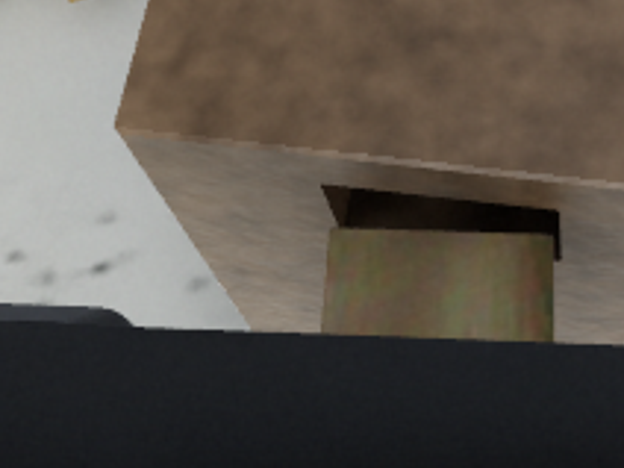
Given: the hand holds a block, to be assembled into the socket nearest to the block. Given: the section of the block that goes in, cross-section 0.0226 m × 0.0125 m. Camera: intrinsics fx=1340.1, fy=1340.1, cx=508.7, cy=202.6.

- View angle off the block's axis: 65°
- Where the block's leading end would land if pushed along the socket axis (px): [447, 224]
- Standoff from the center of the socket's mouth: 3.5 mm
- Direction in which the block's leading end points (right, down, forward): [0.01, -0.89, 0.45]
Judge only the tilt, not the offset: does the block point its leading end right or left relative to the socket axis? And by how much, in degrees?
Left, 7°
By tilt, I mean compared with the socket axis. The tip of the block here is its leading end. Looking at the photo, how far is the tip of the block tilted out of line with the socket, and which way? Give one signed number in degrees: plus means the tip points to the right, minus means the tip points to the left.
-7°
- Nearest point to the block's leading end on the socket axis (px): [440, 255]
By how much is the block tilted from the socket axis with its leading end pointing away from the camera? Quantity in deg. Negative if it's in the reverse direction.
5
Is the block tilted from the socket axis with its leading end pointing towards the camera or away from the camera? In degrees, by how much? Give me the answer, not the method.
Away, 5°
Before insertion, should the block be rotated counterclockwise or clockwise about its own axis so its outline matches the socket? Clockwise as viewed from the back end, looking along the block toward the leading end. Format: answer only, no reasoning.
Counterclockwise
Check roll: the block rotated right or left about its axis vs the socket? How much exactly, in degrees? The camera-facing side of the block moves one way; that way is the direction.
Right, 4°
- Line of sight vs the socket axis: 69°
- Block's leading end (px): [442, 255]
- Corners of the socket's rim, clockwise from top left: [320, 183], [561, 210], [560, 261], [341, 236]
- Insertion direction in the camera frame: [0.13, -0.91, 0.39]
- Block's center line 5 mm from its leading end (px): [440, 300]
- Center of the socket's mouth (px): [445, 224]
